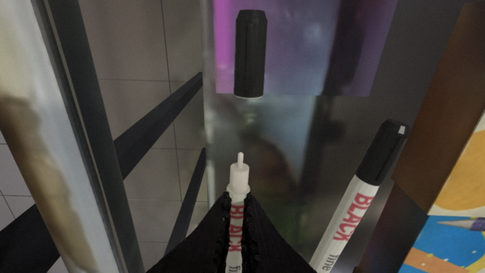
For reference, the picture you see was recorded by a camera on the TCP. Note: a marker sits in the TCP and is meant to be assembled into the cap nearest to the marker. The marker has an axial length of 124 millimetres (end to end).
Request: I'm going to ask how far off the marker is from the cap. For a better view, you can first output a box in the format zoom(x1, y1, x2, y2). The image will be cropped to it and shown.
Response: zoom(190, 80, 340, 230)
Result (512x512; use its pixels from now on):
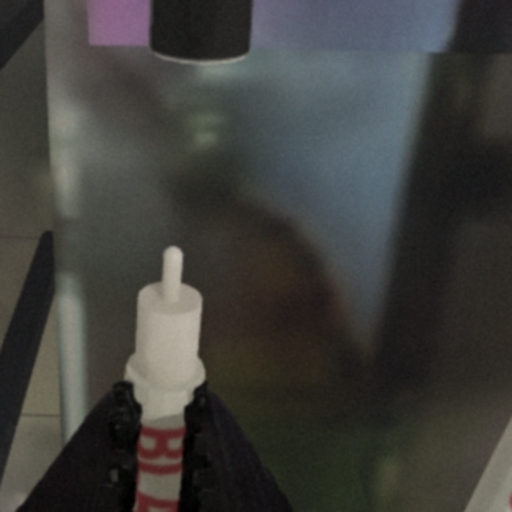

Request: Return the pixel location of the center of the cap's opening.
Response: (199, 51)

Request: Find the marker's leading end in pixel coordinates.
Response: (173, 247)

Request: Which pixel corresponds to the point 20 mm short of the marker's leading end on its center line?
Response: (164, 392)

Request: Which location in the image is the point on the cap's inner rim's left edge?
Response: (156, 50)

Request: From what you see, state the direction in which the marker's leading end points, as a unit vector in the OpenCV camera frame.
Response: [0.06, -0.92, -0.39]

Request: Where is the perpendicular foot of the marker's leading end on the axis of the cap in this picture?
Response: (191, 240)

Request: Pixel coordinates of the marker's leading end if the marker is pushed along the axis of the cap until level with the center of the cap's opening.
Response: (179, 55)

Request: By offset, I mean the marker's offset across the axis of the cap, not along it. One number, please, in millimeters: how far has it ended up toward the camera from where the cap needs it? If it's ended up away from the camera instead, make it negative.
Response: +1.8 mm

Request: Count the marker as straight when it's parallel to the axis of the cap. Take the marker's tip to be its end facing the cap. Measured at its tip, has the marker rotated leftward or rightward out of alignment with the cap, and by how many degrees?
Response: Rightward, 2°

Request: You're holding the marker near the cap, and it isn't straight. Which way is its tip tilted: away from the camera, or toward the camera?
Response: away
